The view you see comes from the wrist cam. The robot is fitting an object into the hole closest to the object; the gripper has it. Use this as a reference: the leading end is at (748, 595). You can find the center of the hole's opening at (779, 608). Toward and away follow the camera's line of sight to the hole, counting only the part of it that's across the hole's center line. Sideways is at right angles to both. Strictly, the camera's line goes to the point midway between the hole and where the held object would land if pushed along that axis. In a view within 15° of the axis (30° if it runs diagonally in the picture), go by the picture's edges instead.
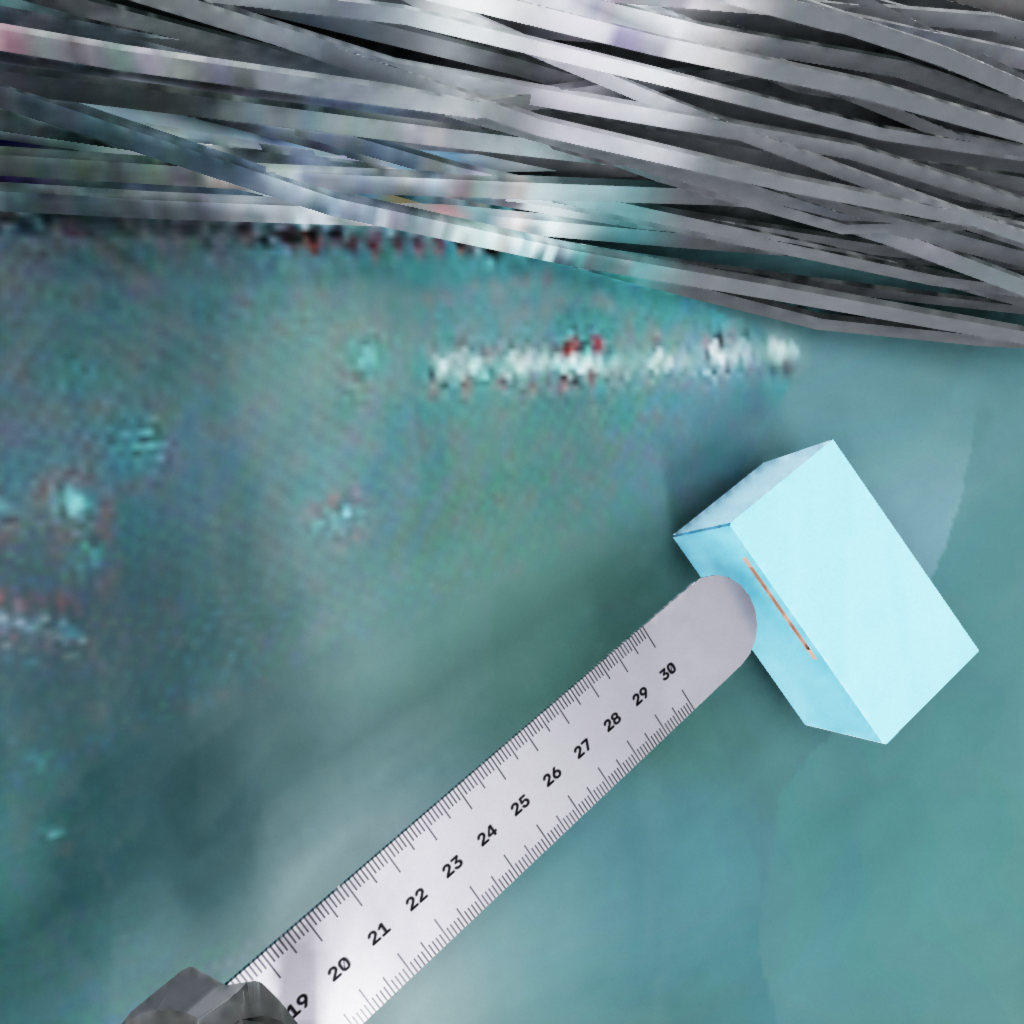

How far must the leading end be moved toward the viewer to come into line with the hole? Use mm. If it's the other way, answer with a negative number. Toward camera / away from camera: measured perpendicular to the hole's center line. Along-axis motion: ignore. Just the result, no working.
+2.0
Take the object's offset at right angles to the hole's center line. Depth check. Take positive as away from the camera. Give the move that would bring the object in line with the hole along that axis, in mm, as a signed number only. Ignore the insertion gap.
-2.0
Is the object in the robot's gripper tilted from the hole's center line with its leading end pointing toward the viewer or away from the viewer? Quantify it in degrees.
5° away
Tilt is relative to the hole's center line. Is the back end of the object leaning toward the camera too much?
Yes
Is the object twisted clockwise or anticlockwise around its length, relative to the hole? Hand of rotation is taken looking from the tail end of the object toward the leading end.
Clockwise
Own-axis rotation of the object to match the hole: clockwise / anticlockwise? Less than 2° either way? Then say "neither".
Anticlockwise
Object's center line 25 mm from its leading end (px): (685, 652)
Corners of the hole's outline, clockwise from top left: (748, 567), (752, 566), (810, 649), (806, 649)
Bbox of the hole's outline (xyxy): [748, 566, 810, 649]
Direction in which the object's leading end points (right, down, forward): [0.76, -0.55, 0.35]
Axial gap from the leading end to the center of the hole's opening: 3.1 mm
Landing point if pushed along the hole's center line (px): (756, 588)
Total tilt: 5°
